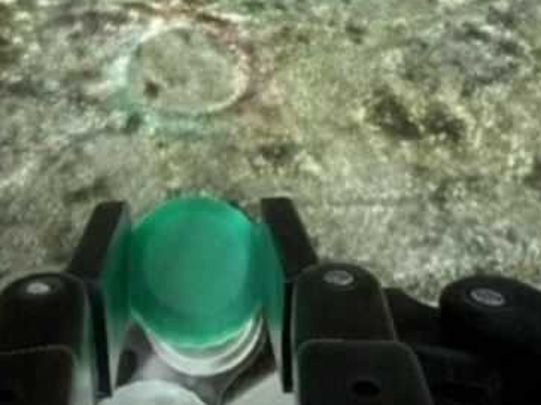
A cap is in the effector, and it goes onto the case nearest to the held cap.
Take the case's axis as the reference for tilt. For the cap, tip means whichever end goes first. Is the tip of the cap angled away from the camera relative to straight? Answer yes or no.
yes

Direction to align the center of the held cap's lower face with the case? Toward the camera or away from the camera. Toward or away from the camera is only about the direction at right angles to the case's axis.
toward

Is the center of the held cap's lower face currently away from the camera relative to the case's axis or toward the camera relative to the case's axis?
away

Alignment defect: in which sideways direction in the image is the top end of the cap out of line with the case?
Right

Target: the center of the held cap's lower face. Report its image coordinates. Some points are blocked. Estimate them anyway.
(194, 272)

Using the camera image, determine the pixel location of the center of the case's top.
(201, 304)

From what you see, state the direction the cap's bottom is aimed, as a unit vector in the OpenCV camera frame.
[-0.02, 0.51, 0.86]

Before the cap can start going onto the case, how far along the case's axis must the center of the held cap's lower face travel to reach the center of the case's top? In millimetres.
4.1 mm

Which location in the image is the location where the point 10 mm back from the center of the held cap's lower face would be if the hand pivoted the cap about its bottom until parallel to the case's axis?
(190, 256)

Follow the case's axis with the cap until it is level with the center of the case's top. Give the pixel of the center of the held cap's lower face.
(196, 278)

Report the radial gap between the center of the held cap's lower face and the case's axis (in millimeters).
5.8 mm
